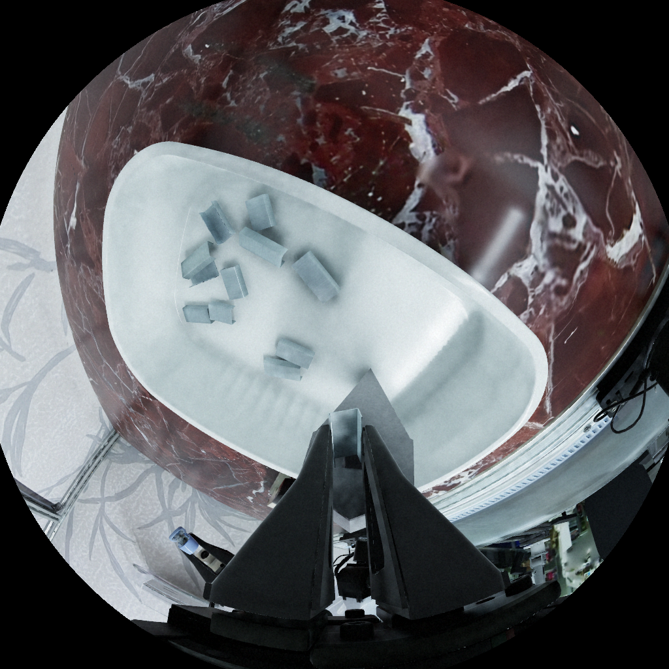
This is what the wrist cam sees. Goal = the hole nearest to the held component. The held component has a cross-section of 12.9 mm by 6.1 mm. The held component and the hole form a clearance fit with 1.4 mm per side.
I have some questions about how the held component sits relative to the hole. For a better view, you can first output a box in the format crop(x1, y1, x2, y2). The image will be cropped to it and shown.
crop(310, 380, 420, 490)
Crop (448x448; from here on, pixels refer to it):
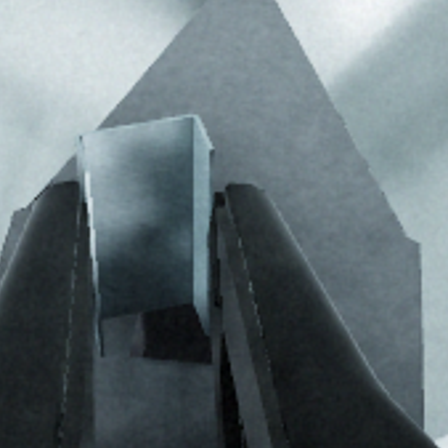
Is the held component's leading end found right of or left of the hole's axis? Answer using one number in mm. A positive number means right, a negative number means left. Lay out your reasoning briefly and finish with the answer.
Leading end at (149, 327), hole at (200, 331)
Gap along the axis ≈ 2.1 mm
Pushed straight in, it lands at (150, 335)
Its miss has a component of 50.5 px left
Scale that way ≈ 8.41 px/mm
Offset = 50.5 / 8.41 = 6.0 mm
So: -6.0
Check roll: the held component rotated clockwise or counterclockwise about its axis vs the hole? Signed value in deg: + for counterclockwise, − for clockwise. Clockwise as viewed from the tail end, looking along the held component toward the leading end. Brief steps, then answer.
Across its leading end, its midline runs from (95, 337) to (202, 316)
Matched to the hole, that would run from (95, 321) to (204, 332)
So it's rolled about 22° counterclockwise
So: 22
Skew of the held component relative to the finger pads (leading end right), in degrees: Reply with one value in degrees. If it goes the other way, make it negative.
0
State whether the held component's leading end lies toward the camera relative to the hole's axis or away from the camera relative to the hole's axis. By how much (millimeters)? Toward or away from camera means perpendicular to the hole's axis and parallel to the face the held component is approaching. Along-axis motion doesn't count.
0.4 mm toward
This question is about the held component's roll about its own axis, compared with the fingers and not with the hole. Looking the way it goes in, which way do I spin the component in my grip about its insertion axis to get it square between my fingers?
Clockwise
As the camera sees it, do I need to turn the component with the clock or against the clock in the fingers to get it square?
with
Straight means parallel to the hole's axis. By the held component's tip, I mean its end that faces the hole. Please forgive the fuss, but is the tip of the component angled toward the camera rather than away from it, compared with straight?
Yes
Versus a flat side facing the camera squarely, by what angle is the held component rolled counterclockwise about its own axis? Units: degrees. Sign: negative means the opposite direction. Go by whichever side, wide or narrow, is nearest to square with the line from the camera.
12
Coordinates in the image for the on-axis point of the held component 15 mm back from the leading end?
(146, 241)
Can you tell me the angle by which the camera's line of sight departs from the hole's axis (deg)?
29
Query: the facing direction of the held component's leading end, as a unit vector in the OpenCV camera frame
[0.05, 0.93, 0.36]
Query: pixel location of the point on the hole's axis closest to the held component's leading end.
(200, 323)
